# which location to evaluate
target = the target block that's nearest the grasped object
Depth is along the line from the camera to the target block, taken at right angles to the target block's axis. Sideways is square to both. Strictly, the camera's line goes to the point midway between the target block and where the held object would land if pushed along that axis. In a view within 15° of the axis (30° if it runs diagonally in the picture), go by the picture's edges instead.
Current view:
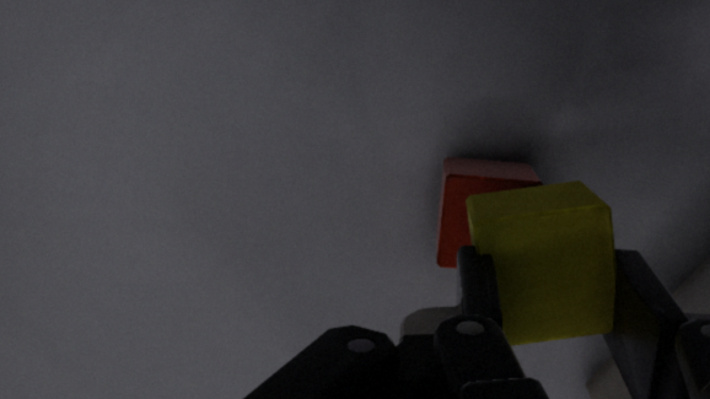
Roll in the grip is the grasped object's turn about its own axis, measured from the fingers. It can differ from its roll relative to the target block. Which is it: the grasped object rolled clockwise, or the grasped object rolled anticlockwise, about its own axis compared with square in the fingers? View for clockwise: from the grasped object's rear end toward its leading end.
Anticlockwise

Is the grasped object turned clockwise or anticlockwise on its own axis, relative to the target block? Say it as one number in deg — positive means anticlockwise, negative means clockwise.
+13

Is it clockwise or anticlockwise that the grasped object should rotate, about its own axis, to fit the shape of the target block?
Clockwise

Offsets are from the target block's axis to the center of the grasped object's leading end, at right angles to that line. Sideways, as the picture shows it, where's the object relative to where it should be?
Too far right

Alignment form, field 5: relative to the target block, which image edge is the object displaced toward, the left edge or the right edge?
Right edge

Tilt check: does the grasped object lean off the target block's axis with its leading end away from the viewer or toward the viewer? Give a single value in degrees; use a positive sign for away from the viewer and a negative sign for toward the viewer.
+1

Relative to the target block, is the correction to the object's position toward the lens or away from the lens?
Away from the lens

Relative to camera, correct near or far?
Far

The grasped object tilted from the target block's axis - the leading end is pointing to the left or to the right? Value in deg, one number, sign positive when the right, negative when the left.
-1

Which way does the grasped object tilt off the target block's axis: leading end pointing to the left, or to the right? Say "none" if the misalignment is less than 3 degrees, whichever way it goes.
none

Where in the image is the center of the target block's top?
[489, 225]

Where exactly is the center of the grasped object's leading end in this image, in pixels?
[530, 243]

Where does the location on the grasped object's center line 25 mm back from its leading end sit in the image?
[546, 274]

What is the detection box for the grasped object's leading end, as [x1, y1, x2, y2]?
[465, 179, 593, 306]

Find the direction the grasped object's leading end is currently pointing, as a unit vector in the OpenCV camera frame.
[-0.03, -0.23, 0.97]

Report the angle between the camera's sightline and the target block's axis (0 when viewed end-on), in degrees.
17 degrees

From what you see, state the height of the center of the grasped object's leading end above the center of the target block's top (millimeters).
31.2 mm
